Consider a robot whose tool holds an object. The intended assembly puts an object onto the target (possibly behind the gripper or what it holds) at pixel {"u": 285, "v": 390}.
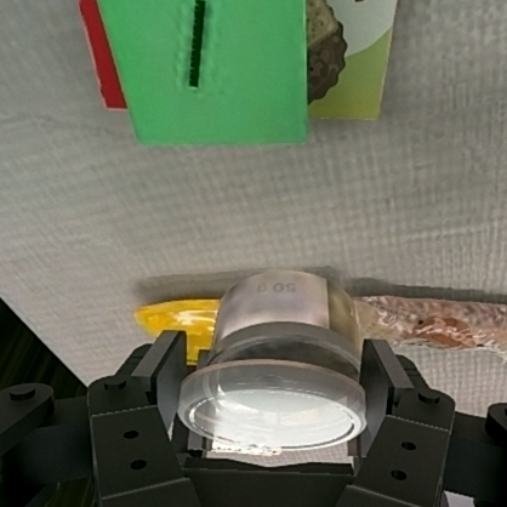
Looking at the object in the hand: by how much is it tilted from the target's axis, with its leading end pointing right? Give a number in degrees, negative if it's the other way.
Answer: 1.6
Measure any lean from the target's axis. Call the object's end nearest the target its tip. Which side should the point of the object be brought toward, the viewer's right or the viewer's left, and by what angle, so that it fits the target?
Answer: The viewer's left, 1.6°
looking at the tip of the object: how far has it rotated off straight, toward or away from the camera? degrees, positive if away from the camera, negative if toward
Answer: -10.2°
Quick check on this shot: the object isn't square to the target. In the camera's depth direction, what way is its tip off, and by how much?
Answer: Toward the camera, 10.2°
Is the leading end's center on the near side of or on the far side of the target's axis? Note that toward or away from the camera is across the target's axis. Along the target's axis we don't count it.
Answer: Near side
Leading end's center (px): (273, 400)
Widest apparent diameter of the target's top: 167 px
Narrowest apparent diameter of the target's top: 94 px
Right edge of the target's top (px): (369, 392)
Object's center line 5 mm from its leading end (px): (272, 415)
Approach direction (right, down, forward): [0.01, -0.69, 0.72]
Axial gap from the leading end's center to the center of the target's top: 7.4 mm
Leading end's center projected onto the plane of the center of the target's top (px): (274, 381)
